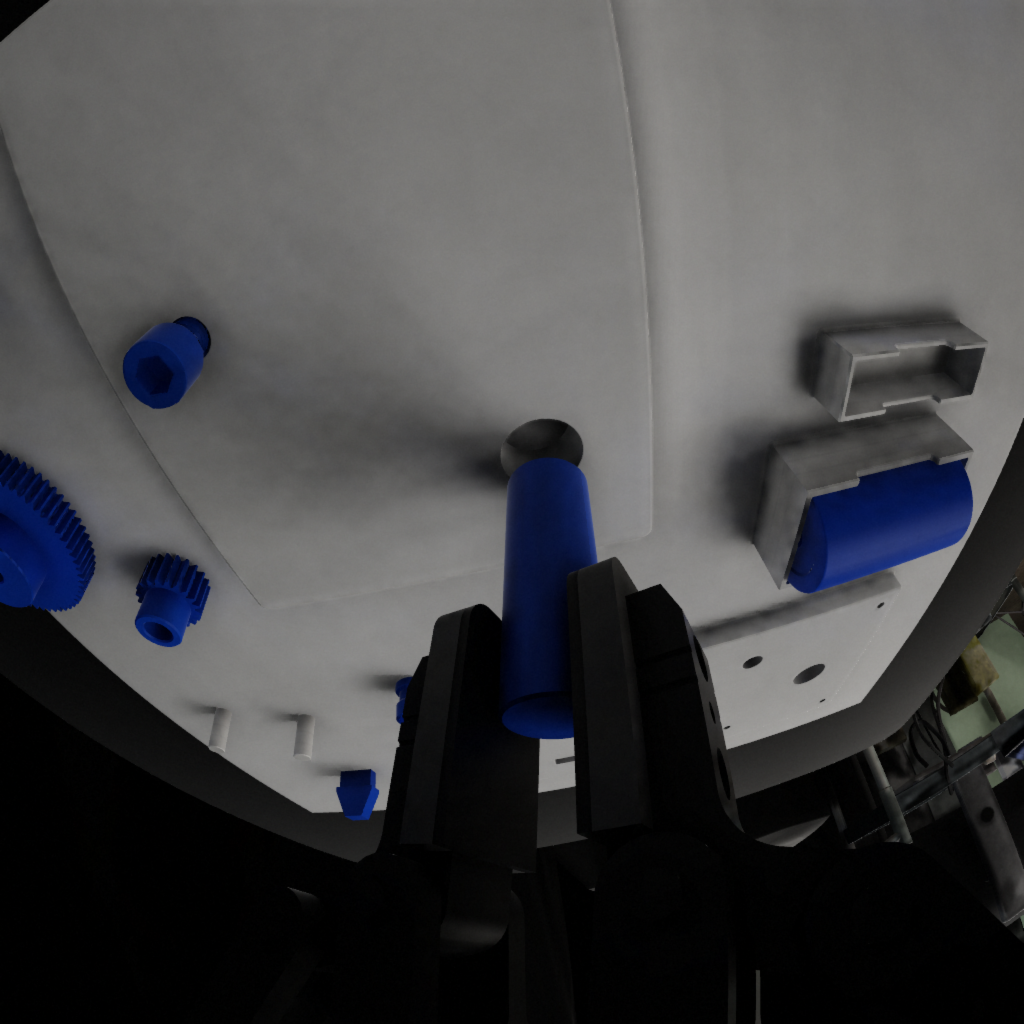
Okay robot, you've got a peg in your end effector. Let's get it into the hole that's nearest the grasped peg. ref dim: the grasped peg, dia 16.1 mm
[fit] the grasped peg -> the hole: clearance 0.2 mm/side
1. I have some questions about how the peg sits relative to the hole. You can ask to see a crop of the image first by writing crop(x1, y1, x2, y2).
crop(290, 290, 790, 790)
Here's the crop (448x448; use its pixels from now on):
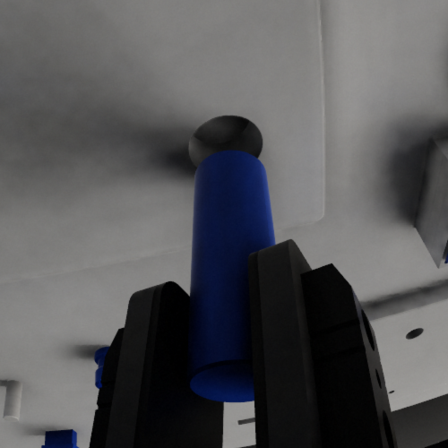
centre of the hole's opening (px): [226, 147]
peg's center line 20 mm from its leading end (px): [233, 245]
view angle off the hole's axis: 37 degrees
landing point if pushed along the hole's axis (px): [226, 161]
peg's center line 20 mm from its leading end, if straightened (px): [246, 243]
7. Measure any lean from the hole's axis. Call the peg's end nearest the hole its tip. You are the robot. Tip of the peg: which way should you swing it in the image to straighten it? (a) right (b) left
b
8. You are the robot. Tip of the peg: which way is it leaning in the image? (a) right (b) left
a
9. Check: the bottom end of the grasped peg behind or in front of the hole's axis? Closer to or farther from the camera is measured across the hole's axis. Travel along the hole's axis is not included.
behind
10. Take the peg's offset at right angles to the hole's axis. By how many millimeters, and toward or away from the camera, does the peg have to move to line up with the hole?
4.1 mm toward the camera.
